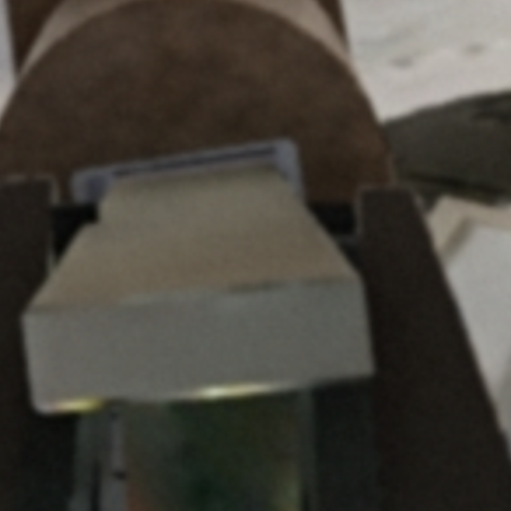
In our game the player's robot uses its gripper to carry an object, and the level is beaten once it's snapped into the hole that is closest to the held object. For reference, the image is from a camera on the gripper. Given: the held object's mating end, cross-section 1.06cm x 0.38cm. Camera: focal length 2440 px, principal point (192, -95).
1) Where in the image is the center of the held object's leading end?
(196, 205)
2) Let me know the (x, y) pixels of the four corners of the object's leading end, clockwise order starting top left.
(108, 182), (276, 161), (284, 228), (117, 249)
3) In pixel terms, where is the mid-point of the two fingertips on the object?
(202, 252)
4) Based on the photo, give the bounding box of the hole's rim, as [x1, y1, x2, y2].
[84, 146, 292, 253]
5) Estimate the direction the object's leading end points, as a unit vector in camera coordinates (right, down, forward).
[0.00, 0.03, 1.00]
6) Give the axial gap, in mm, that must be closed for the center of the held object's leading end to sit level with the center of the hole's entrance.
Unclear from nearly end-on: roughly 0 to 6 mm. A side view would settle it.
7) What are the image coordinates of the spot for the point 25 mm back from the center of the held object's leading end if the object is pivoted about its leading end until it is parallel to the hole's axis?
(197, 311)
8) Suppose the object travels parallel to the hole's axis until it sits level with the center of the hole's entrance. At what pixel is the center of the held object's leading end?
(196, 194)
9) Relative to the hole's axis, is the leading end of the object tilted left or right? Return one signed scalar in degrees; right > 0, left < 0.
0
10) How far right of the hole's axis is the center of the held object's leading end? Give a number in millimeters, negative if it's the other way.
0
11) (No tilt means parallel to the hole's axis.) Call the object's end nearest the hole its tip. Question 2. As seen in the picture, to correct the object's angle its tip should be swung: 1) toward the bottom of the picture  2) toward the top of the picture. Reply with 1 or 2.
2
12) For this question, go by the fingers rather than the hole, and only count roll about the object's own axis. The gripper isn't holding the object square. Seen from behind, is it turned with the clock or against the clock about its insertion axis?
It's turned against the clock.
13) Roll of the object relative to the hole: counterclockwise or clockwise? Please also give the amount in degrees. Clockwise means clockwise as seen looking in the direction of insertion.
1° clockwise
